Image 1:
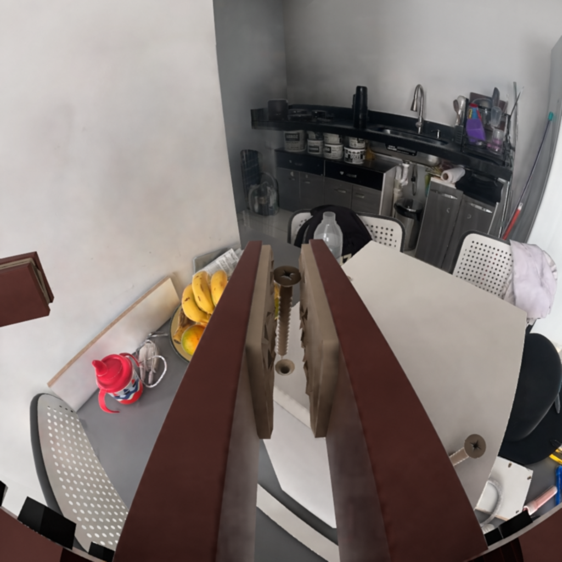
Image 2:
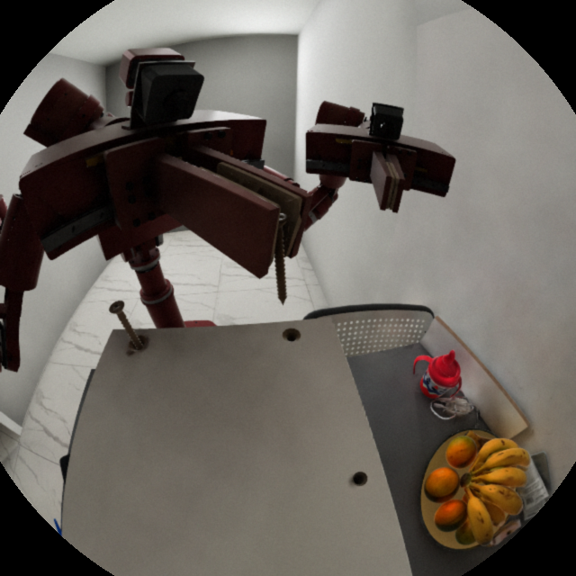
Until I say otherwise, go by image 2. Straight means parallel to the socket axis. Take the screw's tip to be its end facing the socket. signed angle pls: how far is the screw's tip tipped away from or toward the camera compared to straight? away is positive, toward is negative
+4°

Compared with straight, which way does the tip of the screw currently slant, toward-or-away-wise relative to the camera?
Away from the camera

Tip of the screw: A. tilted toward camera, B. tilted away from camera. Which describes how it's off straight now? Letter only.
B

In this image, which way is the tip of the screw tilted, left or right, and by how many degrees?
Right, 3 degrees

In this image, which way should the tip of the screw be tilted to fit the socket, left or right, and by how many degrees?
Left, 3 degrees

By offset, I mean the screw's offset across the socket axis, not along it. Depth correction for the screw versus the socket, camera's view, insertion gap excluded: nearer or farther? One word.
nearer

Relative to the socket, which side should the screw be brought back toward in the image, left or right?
Right
